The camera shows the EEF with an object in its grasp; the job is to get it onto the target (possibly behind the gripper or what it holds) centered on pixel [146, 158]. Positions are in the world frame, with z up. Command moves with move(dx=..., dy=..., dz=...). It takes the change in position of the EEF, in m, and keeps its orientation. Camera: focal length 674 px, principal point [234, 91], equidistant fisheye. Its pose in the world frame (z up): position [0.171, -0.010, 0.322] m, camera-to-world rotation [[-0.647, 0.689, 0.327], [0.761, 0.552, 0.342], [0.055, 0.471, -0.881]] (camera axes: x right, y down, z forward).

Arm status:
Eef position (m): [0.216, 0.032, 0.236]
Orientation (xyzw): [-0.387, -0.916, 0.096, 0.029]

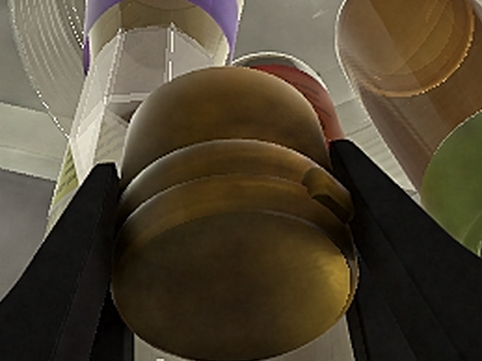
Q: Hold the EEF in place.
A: move(dx=0.000, dy=0.000, dz=0.000)
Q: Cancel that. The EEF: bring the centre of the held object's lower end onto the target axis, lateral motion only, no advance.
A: move(dx=0.012, dy=-0.008, dz=0.000)
